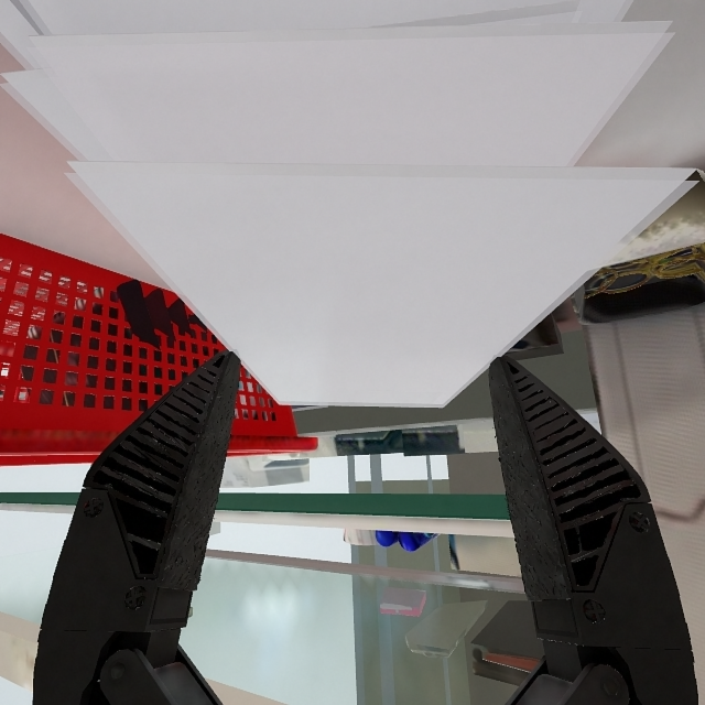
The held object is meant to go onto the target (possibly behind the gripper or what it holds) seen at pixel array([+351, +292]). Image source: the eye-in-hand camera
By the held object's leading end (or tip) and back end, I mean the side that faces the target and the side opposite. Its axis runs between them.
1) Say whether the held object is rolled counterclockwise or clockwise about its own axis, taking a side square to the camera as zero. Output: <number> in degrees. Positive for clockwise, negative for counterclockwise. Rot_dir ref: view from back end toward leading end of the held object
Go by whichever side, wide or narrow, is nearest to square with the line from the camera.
+1
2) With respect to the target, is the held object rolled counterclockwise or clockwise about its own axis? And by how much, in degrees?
1° counterclockwise
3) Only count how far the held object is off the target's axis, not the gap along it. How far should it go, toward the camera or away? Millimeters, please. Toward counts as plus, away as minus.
+6 mm
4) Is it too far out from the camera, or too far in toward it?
Too far out from the camera, 6 mm.
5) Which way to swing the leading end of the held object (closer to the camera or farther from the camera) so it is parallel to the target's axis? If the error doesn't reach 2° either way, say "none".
closer
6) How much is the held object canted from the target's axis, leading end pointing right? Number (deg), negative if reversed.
+4
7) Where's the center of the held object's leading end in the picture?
(364, 353)
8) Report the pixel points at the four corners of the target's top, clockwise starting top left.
(20, 45), (680, 30), (431, 352), (267, 358)
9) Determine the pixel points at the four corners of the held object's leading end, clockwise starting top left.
(66, 160), (696, 168), (442, 403), (279, 400)
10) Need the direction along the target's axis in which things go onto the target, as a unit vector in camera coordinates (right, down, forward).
[-0.04, -0.97, 0.25]
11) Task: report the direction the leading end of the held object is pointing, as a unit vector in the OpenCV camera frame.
[0.02, -0.95, 0.30]
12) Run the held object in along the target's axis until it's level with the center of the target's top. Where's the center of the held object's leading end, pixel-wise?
(361, 298)
